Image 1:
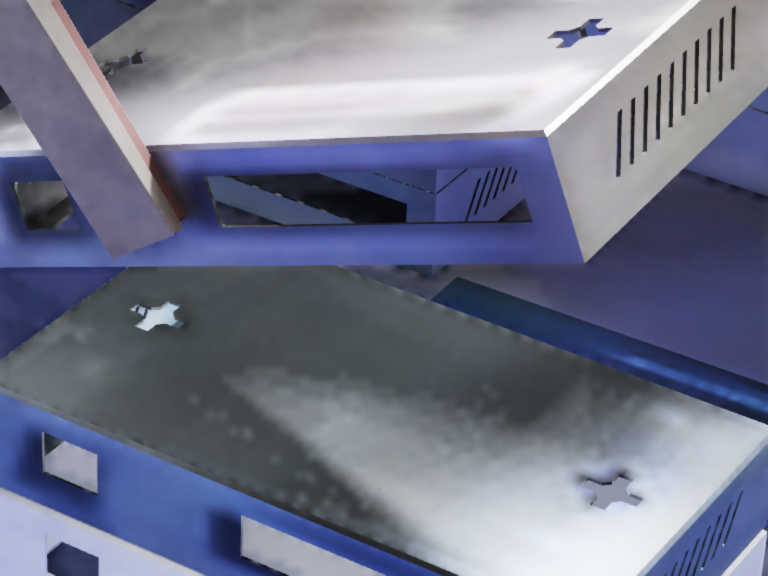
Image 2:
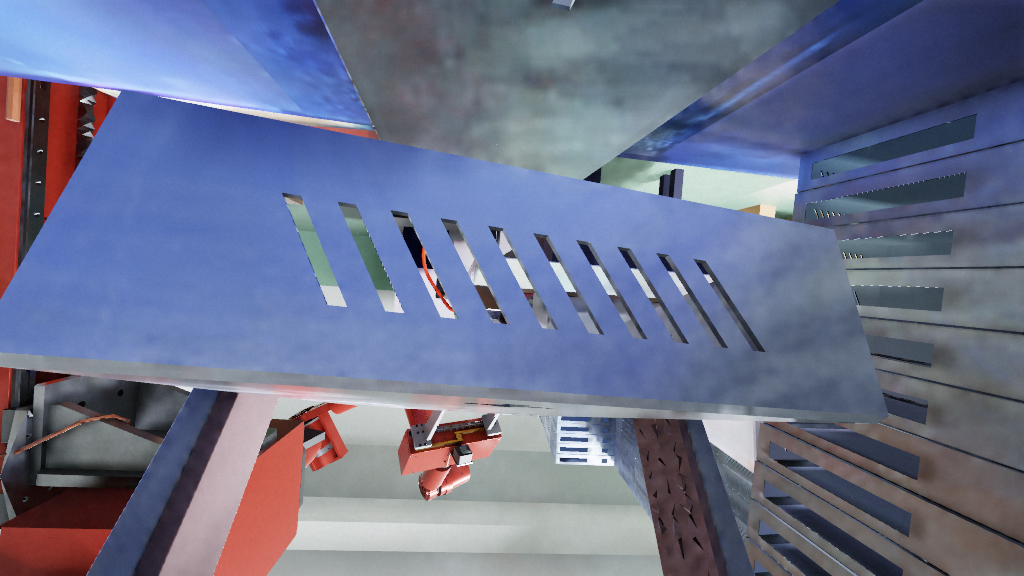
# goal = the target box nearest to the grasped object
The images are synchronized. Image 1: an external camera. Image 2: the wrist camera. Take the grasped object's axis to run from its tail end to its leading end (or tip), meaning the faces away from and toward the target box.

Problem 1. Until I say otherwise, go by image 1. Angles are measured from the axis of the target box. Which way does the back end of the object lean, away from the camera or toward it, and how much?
Away from the camera, 9 degrees.

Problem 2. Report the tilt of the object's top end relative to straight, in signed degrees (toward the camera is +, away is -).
-9°

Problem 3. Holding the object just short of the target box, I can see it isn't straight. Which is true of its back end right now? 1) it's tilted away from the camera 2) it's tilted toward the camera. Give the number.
1

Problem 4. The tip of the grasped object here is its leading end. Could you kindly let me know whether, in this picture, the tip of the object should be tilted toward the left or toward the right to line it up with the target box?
The tip should be tilted toward the left.

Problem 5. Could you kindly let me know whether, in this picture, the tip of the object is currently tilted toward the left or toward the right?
The tip is tilted toward the right.

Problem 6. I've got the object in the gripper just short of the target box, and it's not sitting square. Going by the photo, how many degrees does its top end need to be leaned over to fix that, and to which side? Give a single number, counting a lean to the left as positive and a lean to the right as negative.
-19°

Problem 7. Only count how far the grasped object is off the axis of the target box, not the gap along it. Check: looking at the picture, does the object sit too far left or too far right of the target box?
Too far left

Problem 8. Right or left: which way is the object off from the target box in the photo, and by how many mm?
Left, 3 mm

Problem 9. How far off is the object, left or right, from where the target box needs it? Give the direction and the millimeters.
3 mm left

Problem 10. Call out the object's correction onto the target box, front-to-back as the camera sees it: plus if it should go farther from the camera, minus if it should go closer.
+6 mm

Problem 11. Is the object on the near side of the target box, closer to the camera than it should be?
Yes

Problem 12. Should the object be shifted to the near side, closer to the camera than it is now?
No
